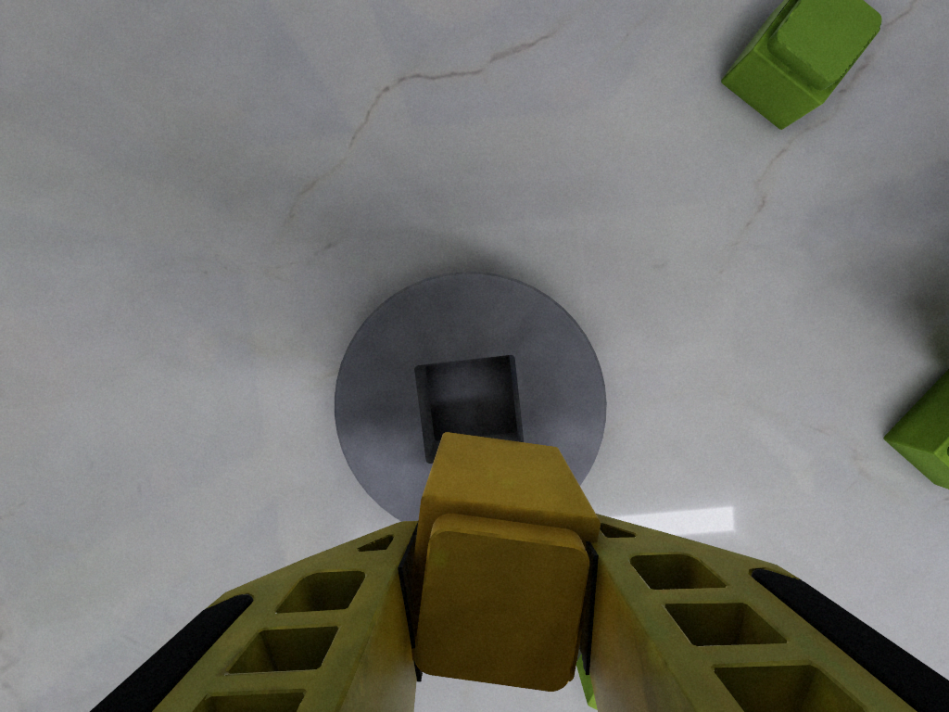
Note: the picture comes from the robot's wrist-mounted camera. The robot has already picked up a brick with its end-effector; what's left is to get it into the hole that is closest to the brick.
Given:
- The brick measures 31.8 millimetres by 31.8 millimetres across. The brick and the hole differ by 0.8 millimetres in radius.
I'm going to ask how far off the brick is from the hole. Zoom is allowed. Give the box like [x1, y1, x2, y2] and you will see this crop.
[250, 252, 710, 712]
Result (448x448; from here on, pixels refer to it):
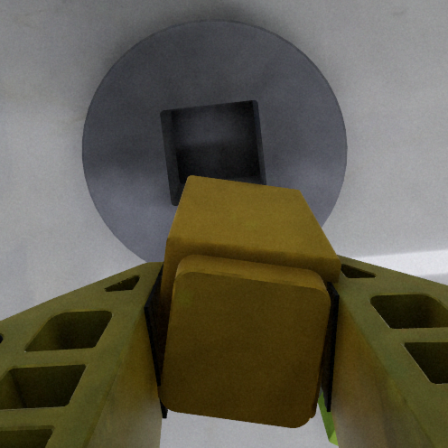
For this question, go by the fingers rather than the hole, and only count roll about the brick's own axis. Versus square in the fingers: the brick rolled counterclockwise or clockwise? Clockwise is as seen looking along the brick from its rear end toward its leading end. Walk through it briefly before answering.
Across its leading end, its midline runs from (180, 229) to (293, 244)
Square in the fingers, that would run from (180, 238) to (293, 234)
So it's rolled about 10° clockwise
Answer: Clockwise
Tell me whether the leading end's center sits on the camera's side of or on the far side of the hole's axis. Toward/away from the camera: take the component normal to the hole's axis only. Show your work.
Leading end at (236, 236), hole at (214, 153)
Gap along the axis ≈ 24.9 mm
Pushed straight in, it lands at (234, 205)
Its miss has a component of 52.5 px away from the camera
Scale that way ≈ 2.86 px/mm
Offset = 52.5 / 2.86 = 18.4 mm
Answer: Far side
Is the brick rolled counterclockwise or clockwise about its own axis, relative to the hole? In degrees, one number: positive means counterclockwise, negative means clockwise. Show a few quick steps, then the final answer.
Across its leading end, its midline runs from (180, 229) to (293, 244)
Matched to the hole, that would run from (180, 242) to (293, 230)
So it's rolled about 14° clockwise
Answer: -14
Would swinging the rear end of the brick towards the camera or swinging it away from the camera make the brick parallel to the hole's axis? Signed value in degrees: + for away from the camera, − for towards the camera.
-1
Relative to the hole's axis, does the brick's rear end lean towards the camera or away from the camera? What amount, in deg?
Away, 1 degree
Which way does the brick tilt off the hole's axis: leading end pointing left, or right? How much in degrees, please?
Right, 1 degree
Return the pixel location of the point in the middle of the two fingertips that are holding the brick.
(236, 262)
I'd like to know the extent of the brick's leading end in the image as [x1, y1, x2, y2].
[174, 174, 301, 297]
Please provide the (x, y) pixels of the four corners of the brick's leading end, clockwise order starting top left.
(187, 174), (301, 189), (284, 297), (174, 282)
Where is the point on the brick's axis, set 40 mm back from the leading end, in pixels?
(242, 336)
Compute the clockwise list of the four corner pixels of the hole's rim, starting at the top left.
(159, 110), (257, 99), (267, 195), (171, 206)
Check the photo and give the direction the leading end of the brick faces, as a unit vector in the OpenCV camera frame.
[0.02, -0.10, 0.99]
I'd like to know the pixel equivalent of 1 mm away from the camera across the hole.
2.9
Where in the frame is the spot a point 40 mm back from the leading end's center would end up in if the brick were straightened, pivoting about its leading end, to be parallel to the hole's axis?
(245, 332)
